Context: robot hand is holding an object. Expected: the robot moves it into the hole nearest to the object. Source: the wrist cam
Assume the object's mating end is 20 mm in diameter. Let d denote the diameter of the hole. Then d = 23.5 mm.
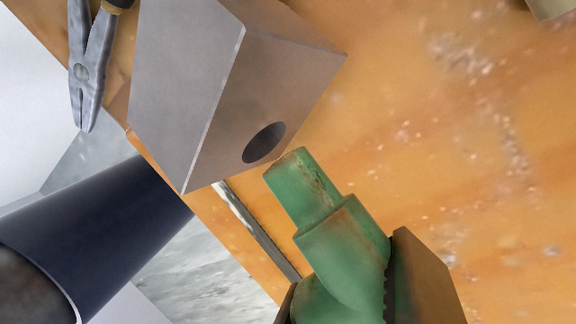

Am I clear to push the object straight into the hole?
Not yet. Swing the object's tail end 6° right and 6° towards the camera, pivoting on its leading end. Shift the object 7 mm away from the camera. Then slide it straight in.
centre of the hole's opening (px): x=264, y=143
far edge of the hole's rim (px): x=271, y=150
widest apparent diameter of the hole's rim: 56 px
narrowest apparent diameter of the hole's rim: 22 px
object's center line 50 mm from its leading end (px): x=369, y=277
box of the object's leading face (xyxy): [261, 144, 304, 177]
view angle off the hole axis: 67°
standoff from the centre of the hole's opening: 13 mm
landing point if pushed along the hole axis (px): x=261, y=137
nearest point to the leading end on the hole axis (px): x=285, y=165
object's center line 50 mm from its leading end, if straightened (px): x=386, y=271
